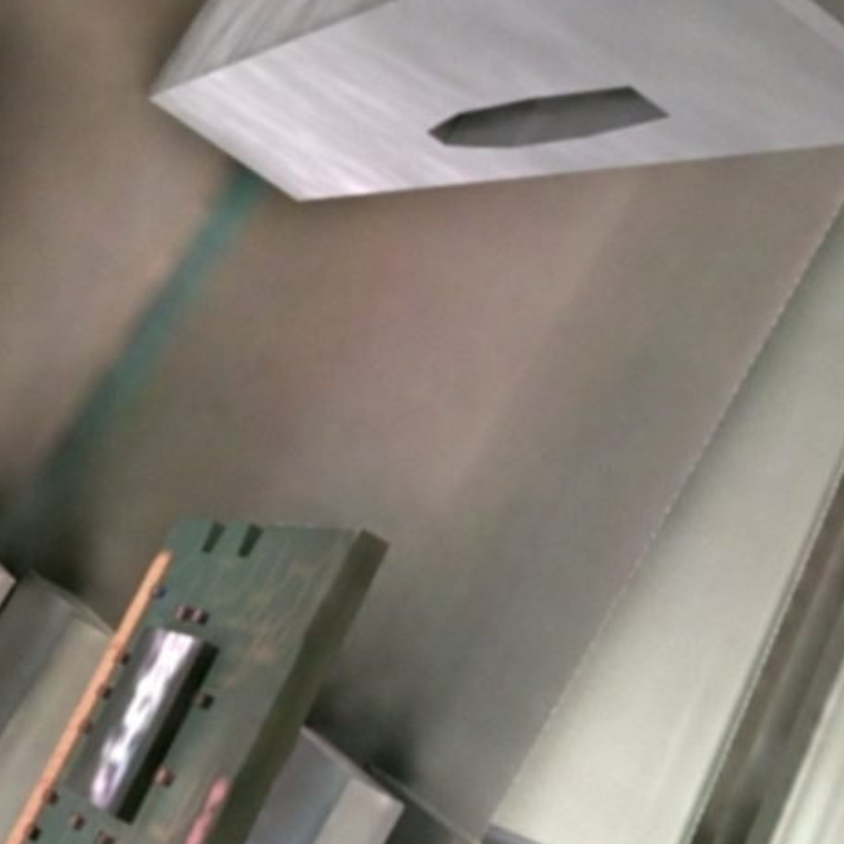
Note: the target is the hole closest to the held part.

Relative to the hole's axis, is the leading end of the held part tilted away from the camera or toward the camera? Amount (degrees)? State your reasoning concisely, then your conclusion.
If it were straight, the held part would be seen about 89° from end-on
It's seen about 83° from end-on
Its tail end leans 89 - 83 = 6° toward the camera, so its leading end points away from the camera
So: away, 6°
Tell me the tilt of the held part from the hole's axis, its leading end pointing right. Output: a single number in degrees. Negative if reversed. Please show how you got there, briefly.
Leading end at (268, 528)
10 mm back along its center line: (180, 701)
If it were straight, that would be at (167, 693)
The difference has a component of 14.7 px right
At about 19.29 px/mm, that's 14.7 / 19.29 = 0.8 mm
Its tail end leans asin(0.8 / 10) = 5° that way, so its leading end points left
So: -5
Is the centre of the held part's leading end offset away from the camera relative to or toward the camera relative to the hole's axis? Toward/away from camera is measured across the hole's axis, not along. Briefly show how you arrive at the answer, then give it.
Leading end at (268, 528), hole at (529, 122)
Gap along the axis ≈ 27.6 mm
Pushed straight in, it lands at (529, 99)
Its miss has a component of 20.4 px toward the camera
Scale that way ≈ 4.88 px/mm
Offset = 20.4 / 4.88 = 4.2 mm
So: toward
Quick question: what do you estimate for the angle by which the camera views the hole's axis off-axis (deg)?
74°
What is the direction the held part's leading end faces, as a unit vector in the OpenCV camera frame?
[0.43, -0.86, 0.28]
